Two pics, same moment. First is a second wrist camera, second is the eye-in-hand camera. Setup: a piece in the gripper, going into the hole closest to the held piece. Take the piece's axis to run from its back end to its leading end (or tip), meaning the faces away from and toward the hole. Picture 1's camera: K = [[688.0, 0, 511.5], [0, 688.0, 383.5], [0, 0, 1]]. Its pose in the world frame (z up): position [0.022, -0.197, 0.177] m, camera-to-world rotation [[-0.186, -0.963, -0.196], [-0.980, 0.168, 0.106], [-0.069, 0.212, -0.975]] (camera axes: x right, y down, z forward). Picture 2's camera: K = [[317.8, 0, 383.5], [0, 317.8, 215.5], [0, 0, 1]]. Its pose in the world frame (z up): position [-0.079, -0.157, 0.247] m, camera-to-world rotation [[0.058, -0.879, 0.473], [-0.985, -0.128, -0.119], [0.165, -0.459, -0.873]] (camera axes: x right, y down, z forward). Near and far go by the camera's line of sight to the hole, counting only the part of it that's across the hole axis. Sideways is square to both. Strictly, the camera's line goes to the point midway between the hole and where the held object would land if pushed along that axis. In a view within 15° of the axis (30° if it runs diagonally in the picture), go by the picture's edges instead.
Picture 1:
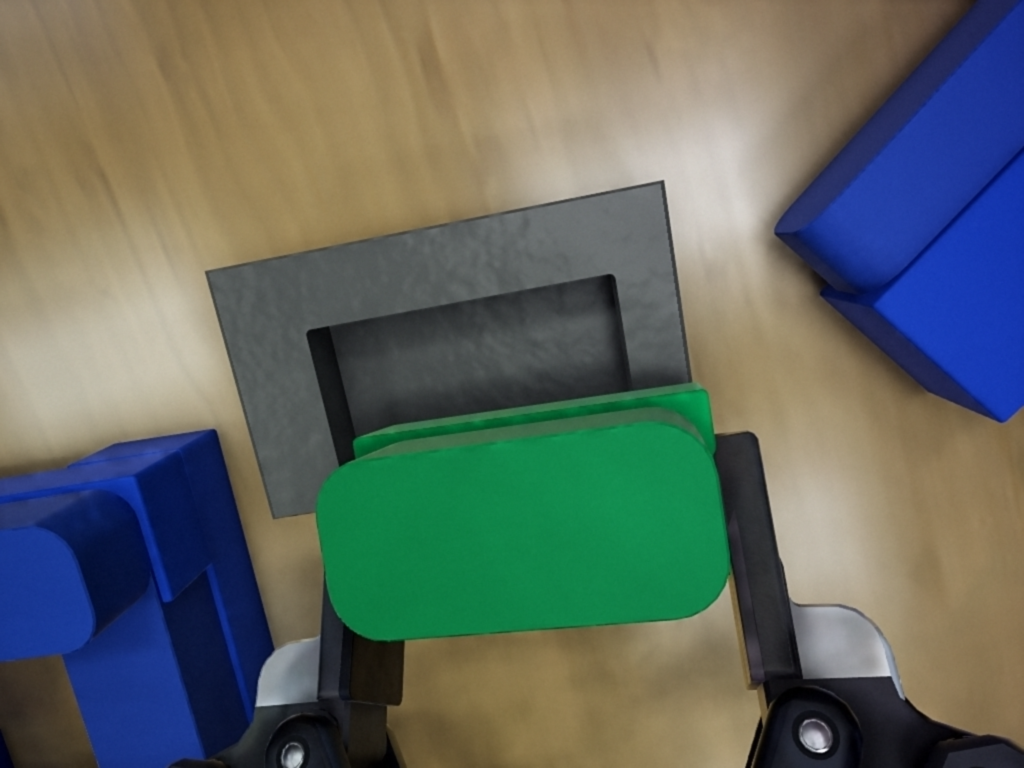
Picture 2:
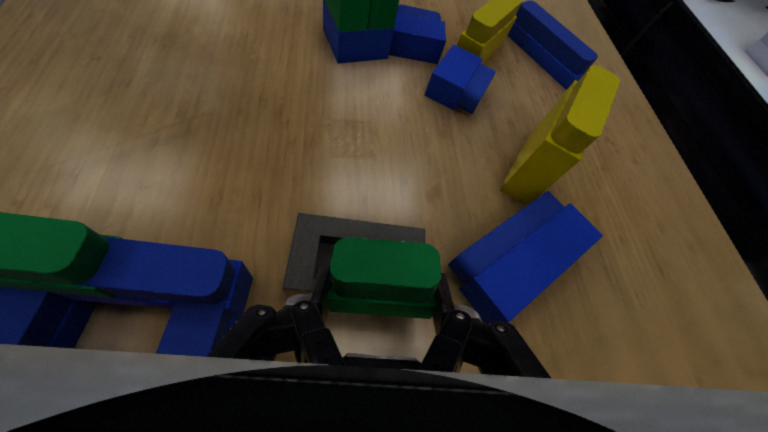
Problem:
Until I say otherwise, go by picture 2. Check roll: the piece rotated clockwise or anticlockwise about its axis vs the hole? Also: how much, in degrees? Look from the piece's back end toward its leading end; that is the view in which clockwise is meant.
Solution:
0 deg
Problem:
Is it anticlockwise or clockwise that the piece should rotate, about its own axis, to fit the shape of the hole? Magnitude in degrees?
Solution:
0 deg
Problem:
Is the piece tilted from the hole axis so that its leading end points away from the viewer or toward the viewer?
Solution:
toward
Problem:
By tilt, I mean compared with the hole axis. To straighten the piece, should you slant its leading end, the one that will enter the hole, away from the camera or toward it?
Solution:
away
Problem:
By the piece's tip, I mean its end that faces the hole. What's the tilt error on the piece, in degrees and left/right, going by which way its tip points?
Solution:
9° right
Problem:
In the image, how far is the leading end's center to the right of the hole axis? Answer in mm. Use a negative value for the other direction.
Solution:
19
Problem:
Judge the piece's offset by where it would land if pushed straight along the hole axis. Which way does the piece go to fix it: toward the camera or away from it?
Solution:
Away from the camera, 16 mm.
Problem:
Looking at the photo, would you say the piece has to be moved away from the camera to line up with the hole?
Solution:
Yes
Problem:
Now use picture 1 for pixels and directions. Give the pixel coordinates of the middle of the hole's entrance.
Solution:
(471, 380)
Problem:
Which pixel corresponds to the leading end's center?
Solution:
(549, 481)
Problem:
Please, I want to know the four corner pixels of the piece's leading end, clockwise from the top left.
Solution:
(389, 425), (699, 381), (723, 542), (413, 572)
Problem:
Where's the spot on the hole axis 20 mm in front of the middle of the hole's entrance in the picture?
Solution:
(457, 403)
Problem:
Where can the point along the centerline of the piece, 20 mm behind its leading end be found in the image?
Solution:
(532, 505)
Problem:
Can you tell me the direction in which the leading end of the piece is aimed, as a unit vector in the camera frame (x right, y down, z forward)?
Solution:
[0.20, -0.07, 0.98]
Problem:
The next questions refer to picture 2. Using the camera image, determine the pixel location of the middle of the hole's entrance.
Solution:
(363, 262)
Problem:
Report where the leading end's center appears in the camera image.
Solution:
(381, 291)
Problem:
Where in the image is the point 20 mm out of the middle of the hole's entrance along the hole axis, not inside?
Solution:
(367, 251)
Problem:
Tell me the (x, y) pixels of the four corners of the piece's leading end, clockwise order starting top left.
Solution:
(335, 266), (429, 273), (431, 319), (328, 311)
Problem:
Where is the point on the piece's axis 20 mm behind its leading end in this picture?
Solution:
(383, 277)
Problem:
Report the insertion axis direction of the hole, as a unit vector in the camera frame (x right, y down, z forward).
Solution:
[-0.17, 0.46, 0.87]
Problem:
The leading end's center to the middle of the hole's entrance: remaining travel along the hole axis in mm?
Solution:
8 mm
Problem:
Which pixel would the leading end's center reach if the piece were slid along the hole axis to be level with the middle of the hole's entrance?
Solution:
(379, 294)
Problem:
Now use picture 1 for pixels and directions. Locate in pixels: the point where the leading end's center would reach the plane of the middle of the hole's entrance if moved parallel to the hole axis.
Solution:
(550, 467)
